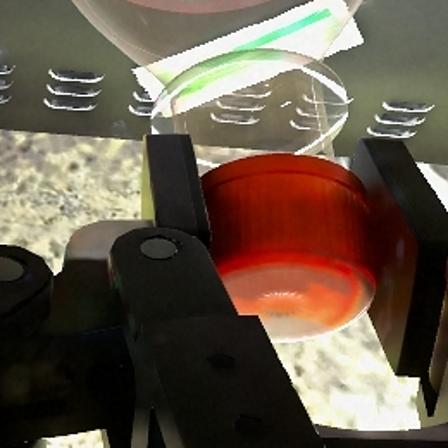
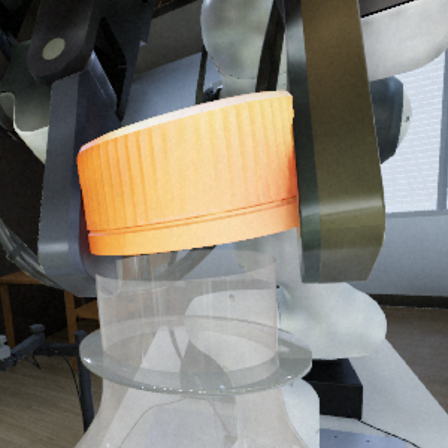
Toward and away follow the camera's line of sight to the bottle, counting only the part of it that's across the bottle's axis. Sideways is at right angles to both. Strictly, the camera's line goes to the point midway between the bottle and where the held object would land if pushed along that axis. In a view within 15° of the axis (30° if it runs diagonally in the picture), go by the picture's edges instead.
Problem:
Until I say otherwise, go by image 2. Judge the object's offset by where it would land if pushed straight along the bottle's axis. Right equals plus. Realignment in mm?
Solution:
-2 mm

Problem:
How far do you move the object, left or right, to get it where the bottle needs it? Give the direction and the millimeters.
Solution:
2 mm left

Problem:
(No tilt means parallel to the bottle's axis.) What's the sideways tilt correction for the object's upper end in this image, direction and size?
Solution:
Right, 4°
